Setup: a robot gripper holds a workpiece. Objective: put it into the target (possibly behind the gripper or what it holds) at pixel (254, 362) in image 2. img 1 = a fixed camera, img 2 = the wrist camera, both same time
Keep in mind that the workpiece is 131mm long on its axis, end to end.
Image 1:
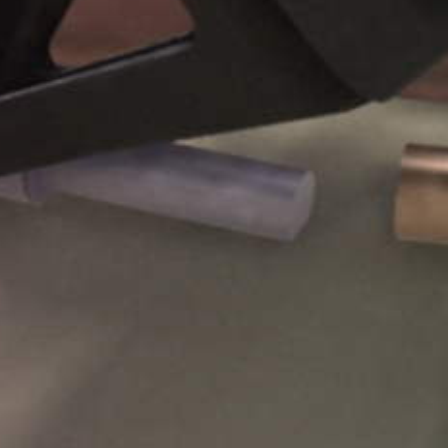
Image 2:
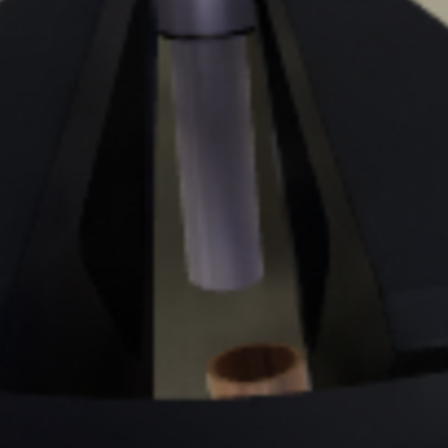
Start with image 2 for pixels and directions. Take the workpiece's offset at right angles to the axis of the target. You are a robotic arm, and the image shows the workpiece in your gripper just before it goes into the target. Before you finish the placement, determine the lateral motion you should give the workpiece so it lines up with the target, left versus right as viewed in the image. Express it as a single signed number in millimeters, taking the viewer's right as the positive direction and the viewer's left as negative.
+1.7 mm

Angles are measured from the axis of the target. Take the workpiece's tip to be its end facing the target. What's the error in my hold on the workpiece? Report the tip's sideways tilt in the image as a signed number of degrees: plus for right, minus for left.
-4°

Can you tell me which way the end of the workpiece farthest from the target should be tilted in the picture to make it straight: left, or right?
Left

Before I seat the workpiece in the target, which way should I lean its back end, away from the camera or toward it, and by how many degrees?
Away from the camera, by 4 degrees.

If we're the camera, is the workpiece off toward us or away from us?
away from us

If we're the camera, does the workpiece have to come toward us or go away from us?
toward us
